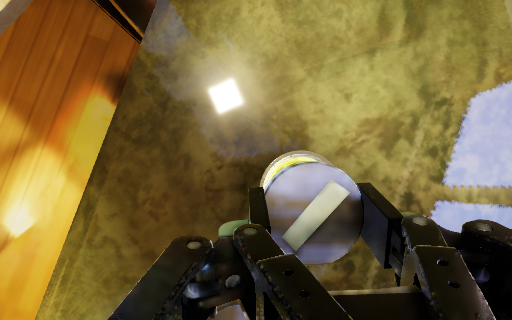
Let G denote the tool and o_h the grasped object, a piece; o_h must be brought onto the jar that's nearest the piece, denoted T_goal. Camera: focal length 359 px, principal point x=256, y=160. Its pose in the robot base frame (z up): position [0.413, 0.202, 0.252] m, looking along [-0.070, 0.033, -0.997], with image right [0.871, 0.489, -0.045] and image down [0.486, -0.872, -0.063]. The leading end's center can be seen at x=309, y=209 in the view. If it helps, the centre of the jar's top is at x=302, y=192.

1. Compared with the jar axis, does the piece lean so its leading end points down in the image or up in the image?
up

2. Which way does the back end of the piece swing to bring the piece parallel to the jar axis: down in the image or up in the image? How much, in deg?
up, 3°

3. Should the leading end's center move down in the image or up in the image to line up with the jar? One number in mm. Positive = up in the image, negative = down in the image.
8

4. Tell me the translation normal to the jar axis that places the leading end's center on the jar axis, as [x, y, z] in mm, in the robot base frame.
[-6.0, 5.6, 0.0]

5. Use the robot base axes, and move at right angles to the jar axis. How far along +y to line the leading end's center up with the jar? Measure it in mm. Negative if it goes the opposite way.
6

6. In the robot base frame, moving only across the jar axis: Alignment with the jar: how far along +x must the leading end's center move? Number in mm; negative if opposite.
-6

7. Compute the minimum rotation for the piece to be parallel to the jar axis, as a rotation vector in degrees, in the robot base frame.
[-1, -4, 0]

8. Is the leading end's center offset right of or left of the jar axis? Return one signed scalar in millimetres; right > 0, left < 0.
3

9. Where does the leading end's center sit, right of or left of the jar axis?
right

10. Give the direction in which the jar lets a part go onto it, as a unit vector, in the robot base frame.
[0.00, 0.00, -1.00]

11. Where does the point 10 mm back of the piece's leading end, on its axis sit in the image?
x=312, y=212

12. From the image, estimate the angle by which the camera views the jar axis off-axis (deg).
5°

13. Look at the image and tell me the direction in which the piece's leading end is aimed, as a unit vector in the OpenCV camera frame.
[-0.01, 0.01, 1.00]

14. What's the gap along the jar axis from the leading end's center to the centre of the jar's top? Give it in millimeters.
Hard to tell when looking along the axis: probably 0 to 15 mm. A look from the side would help.

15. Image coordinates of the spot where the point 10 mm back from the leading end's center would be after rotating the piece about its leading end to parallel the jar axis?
x=311, y=211

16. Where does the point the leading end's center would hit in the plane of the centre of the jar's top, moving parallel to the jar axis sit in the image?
x=308, y=209

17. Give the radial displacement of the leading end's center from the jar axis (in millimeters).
8 mm
